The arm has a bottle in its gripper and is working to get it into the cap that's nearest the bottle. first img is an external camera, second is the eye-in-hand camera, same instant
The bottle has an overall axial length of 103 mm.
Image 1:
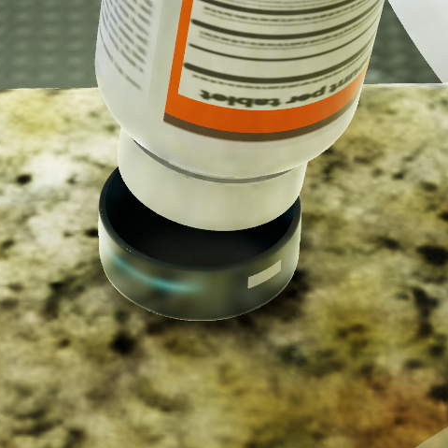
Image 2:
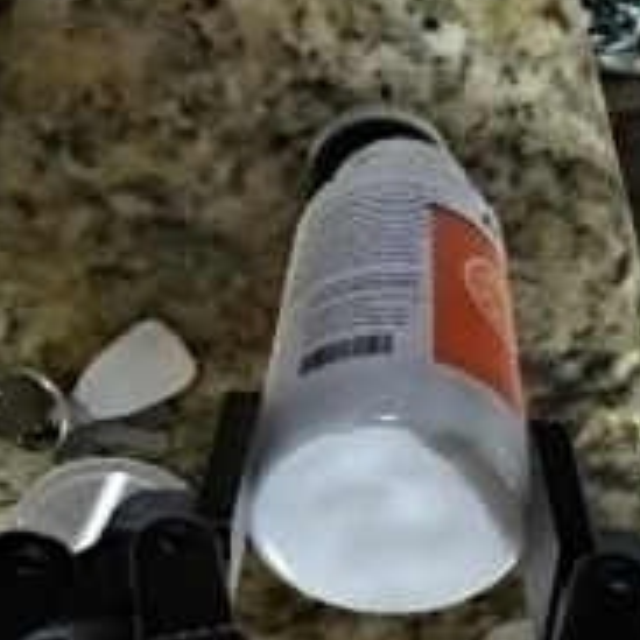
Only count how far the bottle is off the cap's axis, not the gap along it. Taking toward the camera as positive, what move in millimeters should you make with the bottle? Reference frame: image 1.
5.4 mm
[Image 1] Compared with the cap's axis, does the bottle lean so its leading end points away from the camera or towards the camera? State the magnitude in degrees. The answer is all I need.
away, 3 deg
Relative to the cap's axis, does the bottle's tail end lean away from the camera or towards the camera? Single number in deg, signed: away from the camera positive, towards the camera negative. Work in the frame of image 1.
-3
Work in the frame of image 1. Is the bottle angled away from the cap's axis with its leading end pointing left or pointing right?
left
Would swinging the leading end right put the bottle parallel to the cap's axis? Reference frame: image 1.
yes
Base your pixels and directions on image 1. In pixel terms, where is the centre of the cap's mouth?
(200, 202)
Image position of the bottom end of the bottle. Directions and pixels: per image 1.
(210, 164)
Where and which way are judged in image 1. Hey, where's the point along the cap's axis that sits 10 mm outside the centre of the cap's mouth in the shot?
(201, 163)
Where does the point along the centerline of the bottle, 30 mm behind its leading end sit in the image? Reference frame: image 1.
(232, 46)
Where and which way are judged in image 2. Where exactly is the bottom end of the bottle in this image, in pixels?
(401, 199)
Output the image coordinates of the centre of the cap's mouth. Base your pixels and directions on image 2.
(379, 189)
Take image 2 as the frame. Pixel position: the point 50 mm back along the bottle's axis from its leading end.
(396, 323)
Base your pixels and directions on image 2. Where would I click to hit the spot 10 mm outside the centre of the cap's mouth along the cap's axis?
(378, 205)
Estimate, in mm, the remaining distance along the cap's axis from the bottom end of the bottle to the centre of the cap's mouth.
5.3 mm
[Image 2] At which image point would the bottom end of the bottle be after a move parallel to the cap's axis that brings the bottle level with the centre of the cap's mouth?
(401, 191)
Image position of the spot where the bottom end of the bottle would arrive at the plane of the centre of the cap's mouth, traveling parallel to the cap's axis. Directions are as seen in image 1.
(210, 184)
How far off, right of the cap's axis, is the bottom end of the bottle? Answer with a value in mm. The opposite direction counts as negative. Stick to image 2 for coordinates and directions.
5.7
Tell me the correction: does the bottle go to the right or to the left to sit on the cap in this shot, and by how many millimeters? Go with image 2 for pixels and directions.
To the left, 5.7 millimeters
